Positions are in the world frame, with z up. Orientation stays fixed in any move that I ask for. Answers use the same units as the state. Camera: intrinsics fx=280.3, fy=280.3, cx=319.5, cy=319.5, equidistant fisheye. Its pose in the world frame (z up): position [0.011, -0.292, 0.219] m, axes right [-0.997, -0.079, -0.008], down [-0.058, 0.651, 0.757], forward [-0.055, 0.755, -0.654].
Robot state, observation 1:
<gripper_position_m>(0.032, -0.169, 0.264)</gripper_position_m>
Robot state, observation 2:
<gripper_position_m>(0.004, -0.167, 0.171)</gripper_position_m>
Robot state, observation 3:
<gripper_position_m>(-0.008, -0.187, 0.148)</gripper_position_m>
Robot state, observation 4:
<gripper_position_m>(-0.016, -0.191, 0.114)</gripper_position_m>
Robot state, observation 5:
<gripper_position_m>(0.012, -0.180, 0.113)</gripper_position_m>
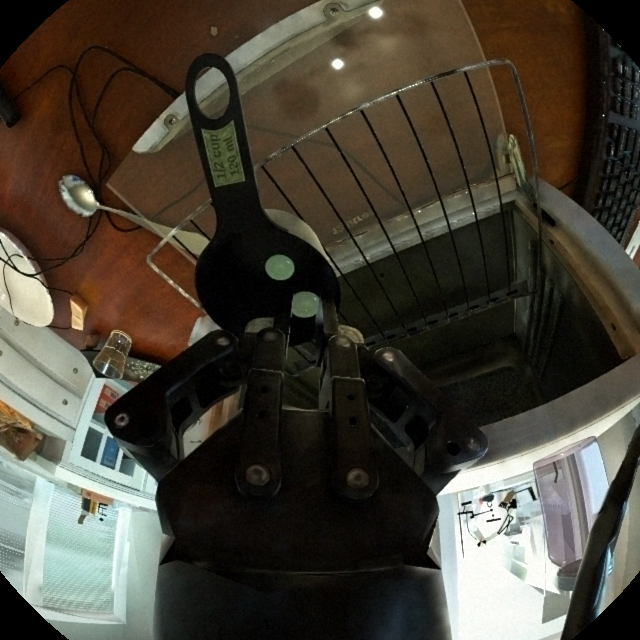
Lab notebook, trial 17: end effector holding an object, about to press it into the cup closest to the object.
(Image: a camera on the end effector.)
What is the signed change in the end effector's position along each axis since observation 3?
(0.020, 0.007, -0.035)
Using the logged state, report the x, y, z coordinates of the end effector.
(0.012, -0.180, 0.113)
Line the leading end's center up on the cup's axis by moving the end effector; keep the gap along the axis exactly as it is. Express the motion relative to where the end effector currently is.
(0.021, 0.003, 0.000)
